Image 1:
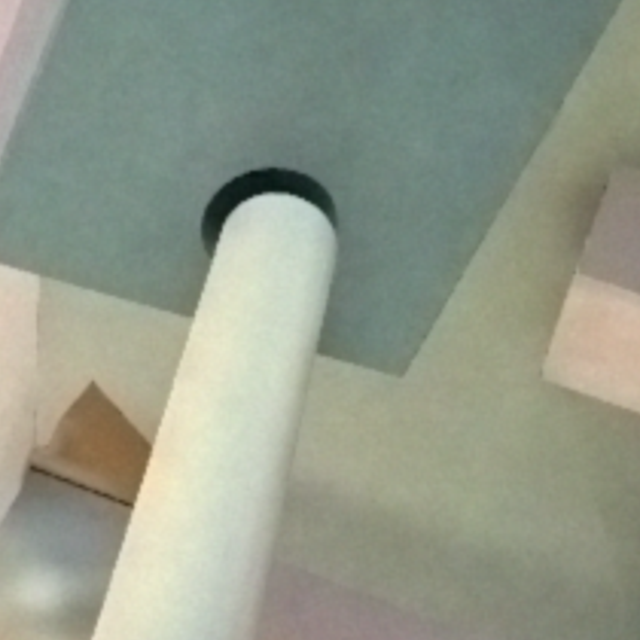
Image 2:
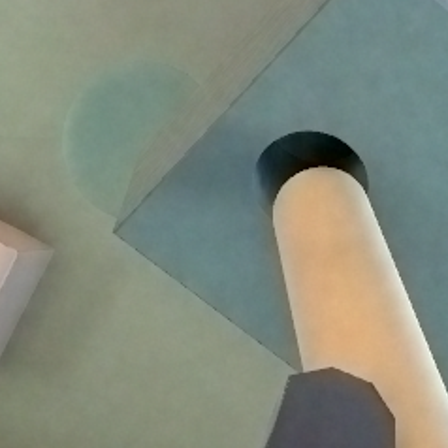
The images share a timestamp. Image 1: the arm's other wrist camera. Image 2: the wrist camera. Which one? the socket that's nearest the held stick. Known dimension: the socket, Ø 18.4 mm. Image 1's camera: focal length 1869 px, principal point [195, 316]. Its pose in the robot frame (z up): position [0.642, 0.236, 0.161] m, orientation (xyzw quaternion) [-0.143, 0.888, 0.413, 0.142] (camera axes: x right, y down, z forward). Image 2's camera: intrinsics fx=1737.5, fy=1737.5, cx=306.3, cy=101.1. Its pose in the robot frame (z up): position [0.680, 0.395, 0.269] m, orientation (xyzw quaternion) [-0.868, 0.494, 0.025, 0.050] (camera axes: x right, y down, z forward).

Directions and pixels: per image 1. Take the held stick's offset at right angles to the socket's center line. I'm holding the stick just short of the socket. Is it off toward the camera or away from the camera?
It's off toward the camera.
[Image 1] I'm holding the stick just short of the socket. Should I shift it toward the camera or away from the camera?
I should shift it away from the camera.
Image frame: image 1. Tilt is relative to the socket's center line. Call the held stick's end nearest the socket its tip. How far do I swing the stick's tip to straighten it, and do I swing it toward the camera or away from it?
7°, toward the camera
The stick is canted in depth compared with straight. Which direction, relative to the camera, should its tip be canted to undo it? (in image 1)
Toward the camera
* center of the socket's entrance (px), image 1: [269, 226]
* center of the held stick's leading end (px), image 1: [279, 243]
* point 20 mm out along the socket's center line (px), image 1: [283, 316]
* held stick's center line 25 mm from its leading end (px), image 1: [252, 348]
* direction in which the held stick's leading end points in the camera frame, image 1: [0.17, -0.53, 0.83]
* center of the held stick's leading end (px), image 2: [321, 213]
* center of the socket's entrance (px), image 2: [310, 183]
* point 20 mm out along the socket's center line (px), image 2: [302, 244]
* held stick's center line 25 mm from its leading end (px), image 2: [337, 264]
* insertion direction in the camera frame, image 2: [0.06, -0.40, 0.91]
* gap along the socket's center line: 7 mm
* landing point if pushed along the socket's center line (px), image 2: [323, 191]
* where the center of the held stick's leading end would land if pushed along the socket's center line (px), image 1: [274, 211]
